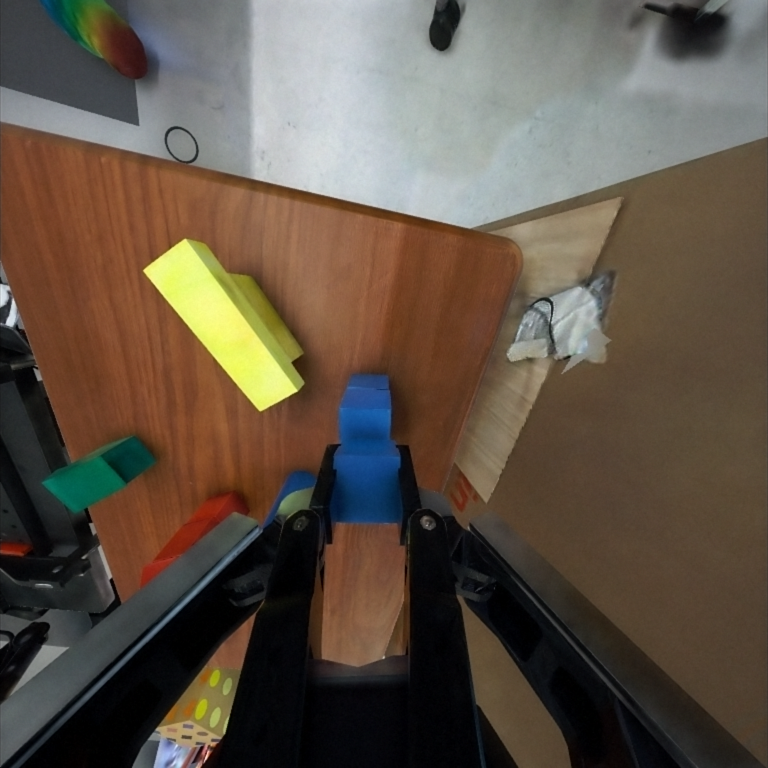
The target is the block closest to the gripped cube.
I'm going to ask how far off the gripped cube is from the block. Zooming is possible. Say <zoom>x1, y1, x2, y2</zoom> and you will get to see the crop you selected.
<zoom>280, 380, 470, 570</zoom>
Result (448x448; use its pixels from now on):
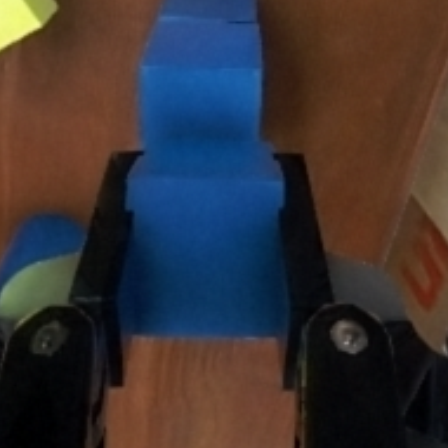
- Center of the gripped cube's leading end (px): (208, 202)
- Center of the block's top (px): (198, 175)
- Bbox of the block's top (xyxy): [137, 65, 263, 268]
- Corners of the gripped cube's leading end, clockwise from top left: (148, 138), (272, 140), (268, 266), (144, 265)
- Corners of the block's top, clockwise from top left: (137, 65), (263, 70), (251, 268), (142, 265)
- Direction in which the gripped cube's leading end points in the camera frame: [-0.04, 0.00, 1.00]
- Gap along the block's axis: 10.8 mm
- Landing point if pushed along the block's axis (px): (211, 173)
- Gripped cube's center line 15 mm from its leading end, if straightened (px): (205, 252)

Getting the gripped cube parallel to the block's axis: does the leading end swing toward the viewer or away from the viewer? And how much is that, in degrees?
21° toward

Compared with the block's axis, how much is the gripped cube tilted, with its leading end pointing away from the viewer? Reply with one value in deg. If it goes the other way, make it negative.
21

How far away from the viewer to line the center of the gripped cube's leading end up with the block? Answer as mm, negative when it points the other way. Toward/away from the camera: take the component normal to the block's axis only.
0.9

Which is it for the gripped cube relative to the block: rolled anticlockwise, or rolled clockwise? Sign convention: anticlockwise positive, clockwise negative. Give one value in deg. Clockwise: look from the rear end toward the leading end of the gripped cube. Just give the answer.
0
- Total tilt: 21°
